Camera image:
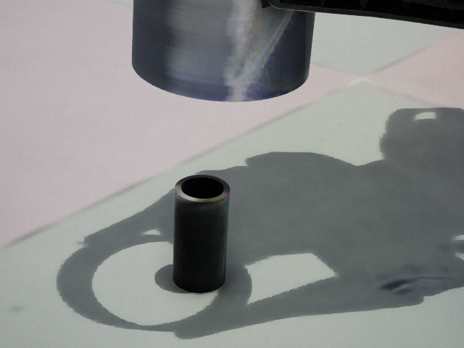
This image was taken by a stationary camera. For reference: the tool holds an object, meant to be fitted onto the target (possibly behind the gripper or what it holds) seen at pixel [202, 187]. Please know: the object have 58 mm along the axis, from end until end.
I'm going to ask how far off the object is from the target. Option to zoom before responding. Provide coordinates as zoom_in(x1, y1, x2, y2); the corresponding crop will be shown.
zoom_in(100, 0, 380, 280)
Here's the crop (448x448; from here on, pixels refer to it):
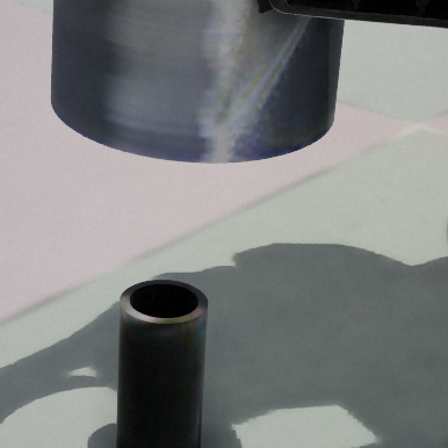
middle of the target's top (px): (163, 300)
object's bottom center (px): (192, 105)
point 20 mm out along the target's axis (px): (167, 212)
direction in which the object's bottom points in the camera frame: [-0.07, 0.88, 0.47]

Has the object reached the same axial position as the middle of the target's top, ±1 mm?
no
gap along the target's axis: 44.6 mm
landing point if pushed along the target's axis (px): (183, 308)

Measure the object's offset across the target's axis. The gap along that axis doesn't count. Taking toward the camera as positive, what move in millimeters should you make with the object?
-3.1 mm

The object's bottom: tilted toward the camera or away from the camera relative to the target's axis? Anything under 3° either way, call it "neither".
neither

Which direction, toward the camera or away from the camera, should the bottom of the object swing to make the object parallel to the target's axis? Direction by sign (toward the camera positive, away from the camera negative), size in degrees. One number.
-1
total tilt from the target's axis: 1°
